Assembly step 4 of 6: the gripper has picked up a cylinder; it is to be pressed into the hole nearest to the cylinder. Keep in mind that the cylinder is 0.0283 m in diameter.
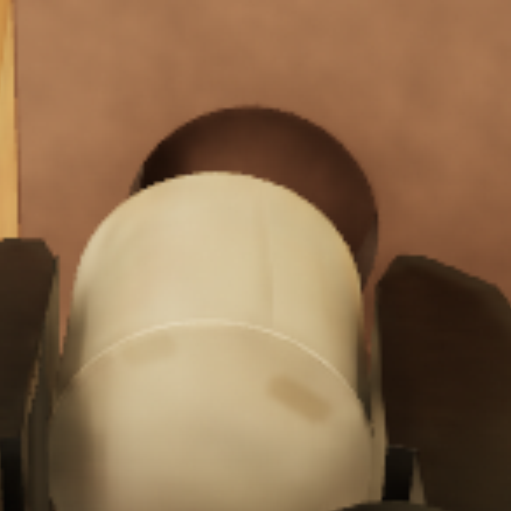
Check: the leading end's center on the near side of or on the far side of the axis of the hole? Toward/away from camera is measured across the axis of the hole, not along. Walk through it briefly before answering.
Leading end at [217, 302], hole at [251, 232]
Gap along the axis ≈ 30.9 mm
Pushed straight in, it lands at [236, 216]
Its miss has a component of 12.9 px to the near side
Scale that way ≈ 8.39 px/mm
Offset = 12.9 / 8.39 = 1.5 mm
=> near side
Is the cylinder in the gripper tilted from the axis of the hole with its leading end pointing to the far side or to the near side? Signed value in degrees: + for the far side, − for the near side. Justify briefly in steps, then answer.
If it were straight, the cylinder would be seen about 19° from end-on
It's seen about 28° from end-on
Its rear end leans 28 - 19 = 9° to the far side, so its leading end points to the near side
=> -9
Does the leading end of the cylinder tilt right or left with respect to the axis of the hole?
left
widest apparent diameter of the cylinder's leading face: 286 px
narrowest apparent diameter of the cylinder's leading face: 252 px
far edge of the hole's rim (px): [227, 349]
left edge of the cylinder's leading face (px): [75, 279]
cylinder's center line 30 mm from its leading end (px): [209, 467]
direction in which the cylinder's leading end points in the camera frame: [0.01, -0.51, 0.86]
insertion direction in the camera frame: [0.06, -0.36, 0.93]
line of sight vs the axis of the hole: 17°
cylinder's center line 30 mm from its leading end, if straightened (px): [193, 416]
